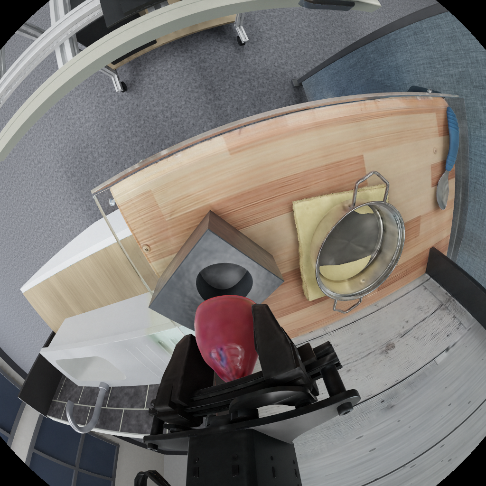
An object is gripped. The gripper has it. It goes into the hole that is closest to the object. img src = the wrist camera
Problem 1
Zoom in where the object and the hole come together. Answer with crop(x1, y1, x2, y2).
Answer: crop(120, 230, 300, 410)
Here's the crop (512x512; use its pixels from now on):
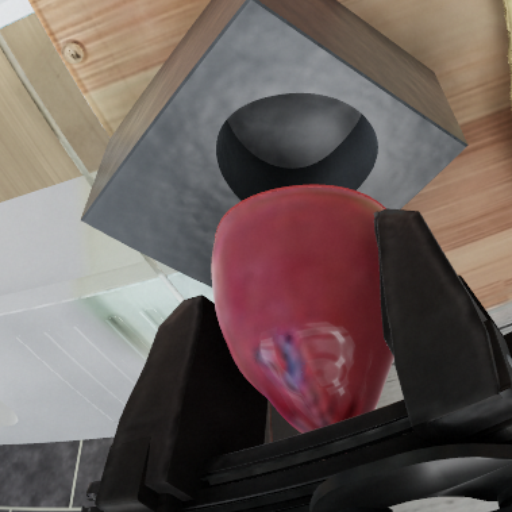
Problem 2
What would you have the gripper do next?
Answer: Shift the object 0.8 mm to the left and 2.3 mm nearer to the camera. Then slide it straight in.
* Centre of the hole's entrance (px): [296, 162]
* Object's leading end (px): [306, 254]
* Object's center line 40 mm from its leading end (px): [320, 411]
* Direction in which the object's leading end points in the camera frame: [-0.11, -0.45, 0.88]
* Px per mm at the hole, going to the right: 3.8
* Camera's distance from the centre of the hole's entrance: 16.1 cm
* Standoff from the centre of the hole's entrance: 31.7 mm
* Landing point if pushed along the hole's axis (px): [300, 168]
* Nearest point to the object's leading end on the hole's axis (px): [302, 247]
